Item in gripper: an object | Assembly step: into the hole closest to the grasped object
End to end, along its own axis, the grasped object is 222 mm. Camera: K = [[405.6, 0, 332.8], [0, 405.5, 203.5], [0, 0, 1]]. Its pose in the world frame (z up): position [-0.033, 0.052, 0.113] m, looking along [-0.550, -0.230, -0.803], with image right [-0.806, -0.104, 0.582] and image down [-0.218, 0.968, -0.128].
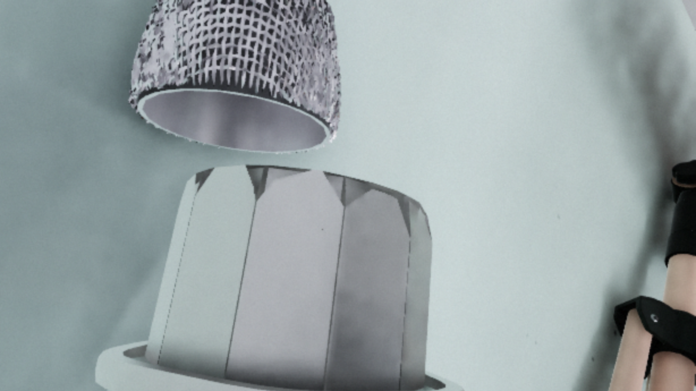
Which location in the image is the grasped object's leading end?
[309, 207]
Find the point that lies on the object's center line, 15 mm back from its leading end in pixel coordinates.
[297, 294]
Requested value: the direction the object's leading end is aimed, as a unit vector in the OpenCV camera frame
[0.11, -0.96, 0.27]
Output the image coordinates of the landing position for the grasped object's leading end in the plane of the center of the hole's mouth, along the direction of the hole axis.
[319, 95]
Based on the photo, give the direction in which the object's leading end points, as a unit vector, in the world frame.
[-0.03, -1.00, -0.03]
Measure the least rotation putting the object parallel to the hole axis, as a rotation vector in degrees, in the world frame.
[-5, 0, 6]
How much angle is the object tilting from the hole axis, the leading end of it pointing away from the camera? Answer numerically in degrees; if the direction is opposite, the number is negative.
7
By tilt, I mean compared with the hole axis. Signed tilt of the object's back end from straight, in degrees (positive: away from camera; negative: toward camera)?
-7°
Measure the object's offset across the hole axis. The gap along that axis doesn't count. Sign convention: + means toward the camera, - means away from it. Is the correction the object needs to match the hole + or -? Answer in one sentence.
The correction is -.
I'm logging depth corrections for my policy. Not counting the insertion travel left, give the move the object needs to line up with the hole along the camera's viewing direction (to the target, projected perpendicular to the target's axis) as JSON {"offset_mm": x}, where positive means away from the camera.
{"offset_mm": 26}
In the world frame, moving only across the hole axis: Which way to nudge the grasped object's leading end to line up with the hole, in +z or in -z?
-z
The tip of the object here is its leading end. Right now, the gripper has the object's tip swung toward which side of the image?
Right
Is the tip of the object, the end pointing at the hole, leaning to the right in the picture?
Yes
